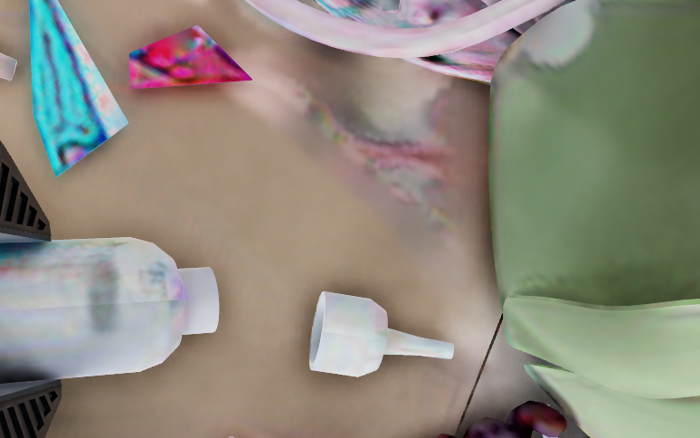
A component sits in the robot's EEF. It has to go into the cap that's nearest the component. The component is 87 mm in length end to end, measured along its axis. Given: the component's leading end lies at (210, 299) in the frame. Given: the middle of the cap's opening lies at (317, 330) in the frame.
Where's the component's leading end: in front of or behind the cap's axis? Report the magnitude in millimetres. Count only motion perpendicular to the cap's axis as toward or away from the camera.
in front, 6 mm

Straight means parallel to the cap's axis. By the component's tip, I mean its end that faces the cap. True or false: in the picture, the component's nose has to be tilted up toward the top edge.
False

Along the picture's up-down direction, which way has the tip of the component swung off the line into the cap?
Upward

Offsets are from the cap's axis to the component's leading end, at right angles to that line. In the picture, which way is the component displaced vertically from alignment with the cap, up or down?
Up

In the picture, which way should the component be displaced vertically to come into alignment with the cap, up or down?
Down

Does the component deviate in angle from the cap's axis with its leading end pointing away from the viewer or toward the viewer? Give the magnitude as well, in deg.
away, 13 degrees

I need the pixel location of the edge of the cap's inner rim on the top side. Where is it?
(322, 297)

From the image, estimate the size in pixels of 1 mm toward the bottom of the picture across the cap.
4.0

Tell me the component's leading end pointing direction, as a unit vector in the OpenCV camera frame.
[0.93, -0.08, 0.36]

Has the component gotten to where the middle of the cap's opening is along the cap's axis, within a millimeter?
no

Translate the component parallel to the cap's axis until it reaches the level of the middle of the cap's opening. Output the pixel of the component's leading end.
(322, 317)
